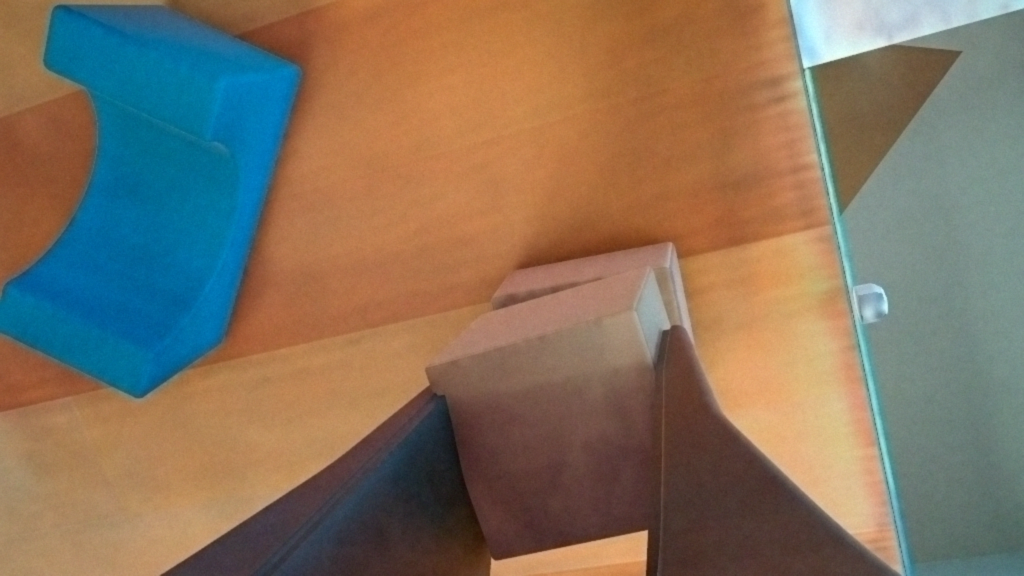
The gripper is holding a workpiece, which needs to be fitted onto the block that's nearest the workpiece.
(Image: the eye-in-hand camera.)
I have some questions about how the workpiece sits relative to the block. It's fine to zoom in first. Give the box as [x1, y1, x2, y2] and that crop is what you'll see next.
[470, 160, 810, 500]
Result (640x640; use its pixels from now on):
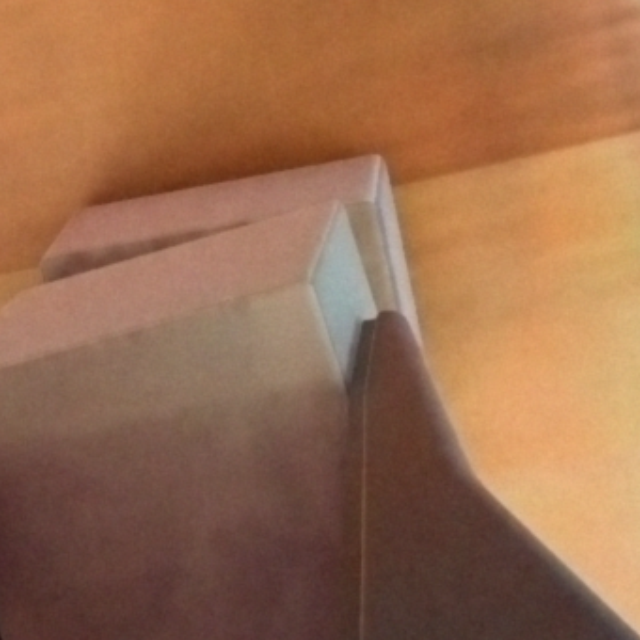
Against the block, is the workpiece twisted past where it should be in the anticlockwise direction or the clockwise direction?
anticlockwise
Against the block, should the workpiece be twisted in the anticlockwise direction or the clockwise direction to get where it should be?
clockwise
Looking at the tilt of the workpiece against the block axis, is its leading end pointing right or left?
Right
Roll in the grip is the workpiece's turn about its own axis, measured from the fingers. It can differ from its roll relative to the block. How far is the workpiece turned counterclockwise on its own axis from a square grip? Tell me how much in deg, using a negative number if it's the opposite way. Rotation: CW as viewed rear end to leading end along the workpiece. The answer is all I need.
6
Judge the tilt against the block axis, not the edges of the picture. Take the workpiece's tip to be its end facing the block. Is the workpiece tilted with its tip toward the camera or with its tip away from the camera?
It's tilted 5° with its tip away from the camera.
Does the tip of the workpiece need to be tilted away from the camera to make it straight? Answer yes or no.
no
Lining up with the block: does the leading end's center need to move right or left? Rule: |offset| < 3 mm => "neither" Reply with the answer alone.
neither
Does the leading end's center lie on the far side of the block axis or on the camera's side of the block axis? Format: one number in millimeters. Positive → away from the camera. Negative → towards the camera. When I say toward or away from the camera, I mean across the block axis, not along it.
0.3
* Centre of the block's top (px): [237, 383]
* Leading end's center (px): [226, 402]
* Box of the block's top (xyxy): [32, 196, 443, 550]
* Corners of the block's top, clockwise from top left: [32, 257], [379, 196], [443, 508], [110, 550]
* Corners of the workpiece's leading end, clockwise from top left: [16, 291], [341, 196], [443, 518], [121, 592]
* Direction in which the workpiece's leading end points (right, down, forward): [0.22, -0.21, 0.95]
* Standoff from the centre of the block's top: 4.1 mm
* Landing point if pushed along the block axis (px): [232, 384]
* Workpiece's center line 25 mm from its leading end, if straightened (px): [184, 540]
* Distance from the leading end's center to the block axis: 0.5 mm
